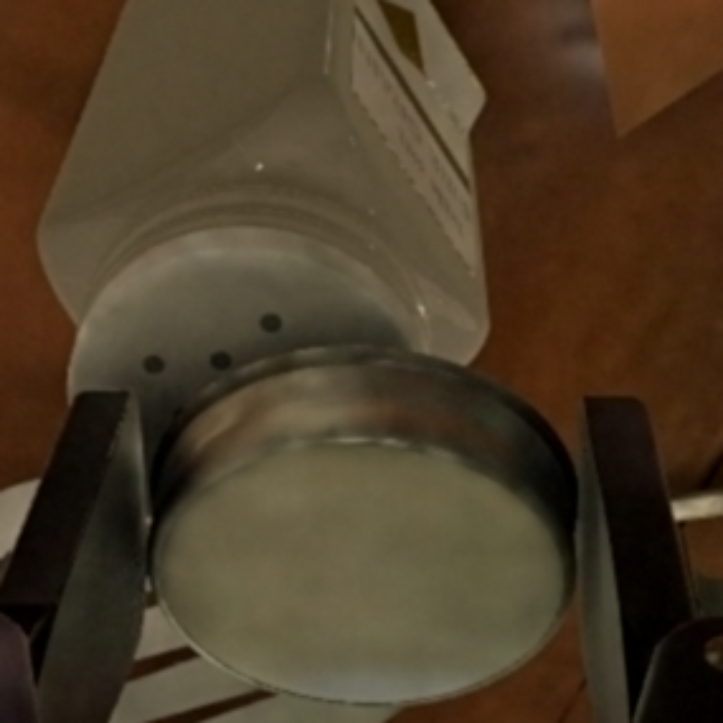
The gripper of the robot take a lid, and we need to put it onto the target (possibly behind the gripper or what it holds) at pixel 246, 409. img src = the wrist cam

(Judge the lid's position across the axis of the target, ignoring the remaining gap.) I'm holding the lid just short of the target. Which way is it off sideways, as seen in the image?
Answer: Right.
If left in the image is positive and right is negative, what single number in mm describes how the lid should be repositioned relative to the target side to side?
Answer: +13 mm
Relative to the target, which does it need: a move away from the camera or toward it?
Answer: toward
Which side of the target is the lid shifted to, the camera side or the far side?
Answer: The far side, 5 mm.
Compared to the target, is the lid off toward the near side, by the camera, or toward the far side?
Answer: Toward the far side, 5 mm.
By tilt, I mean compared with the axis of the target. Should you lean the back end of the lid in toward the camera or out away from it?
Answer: toward
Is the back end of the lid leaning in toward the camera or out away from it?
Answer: away
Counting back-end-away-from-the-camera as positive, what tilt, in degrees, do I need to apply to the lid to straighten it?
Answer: -10 degrees
